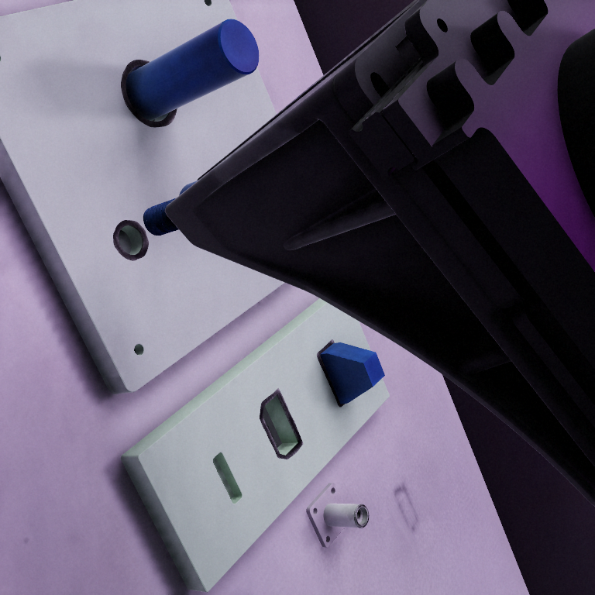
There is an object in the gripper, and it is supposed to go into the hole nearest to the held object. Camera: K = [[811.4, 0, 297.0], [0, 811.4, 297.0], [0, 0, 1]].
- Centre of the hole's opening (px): [131, 240]
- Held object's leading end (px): [155, 221]
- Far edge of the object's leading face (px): [165, 218]
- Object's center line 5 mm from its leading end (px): [166, 217]
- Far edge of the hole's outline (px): [142, 236]
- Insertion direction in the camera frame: [-0.73, 0.15, 0.66]
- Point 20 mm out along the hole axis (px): [173, 226]
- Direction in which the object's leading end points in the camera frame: [-0.74, 0.15, 0.65]
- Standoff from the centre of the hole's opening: 24 mm
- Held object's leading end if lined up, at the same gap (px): [183, 223]
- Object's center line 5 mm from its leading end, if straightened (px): [166, 217]
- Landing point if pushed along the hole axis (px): [103, 238]

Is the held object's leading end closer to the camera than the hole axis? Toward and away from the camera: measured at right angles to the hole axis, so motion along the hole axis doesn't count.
Yes

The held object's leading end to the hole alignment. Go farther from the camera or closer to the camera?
Farther

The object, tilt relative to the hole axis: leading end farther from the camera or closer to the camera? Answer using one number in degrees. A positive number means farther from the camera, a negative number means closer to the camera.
-1

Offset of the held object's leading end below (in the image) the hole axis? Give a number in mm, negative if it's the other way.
-3
